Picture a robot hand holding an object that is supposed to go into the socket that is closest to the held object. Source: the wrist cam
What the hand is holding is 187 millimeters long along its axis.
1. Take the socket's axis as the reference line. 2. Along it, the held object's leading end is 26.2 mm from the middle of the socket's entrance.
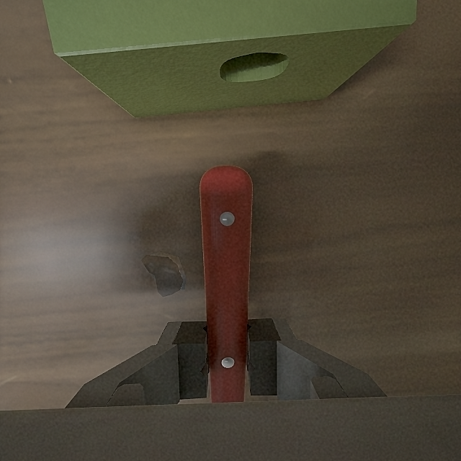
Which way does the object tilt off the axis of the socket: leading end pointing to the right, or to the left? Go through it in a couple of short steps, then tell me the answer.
Leading end at (226, 165)
50 mm back along its center line: (227, 312)
If it were straight, that would be at (241, 312)
The difference has a component of 14.1 px to the left
At about 2.84 px/mm, that's 14.1 / 2.84 = 5.0 mm
Its tail end leans asin(5.0 / 50) = 6° that way, so its leading end points to the right
So: Right
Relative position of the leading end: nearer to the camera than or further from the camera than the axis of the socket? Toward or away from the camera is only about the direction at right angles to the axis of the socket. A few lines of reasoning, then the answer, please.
Leading end at (226, 165), socket at (253, 69)
Gap along the axis ≈ 26.2 mm
Pushed straight in, it lands at (216, 72)
Its miss has a component of 2.1 px nearer to the camera
Scale that way ≈ 1.67 px/mm
Offset = 2.1 / 1.67 = 1.3 mm
So: Nearer
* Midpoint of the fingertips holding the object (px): (227, 336)
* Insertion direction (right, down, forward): [-0.10, -0.98, -0.18]
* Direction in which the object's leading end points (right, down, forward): [0.00, -0.98, -0.19]
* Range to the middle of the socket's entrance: 8.3 cm
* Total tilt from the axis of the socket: 6 deg
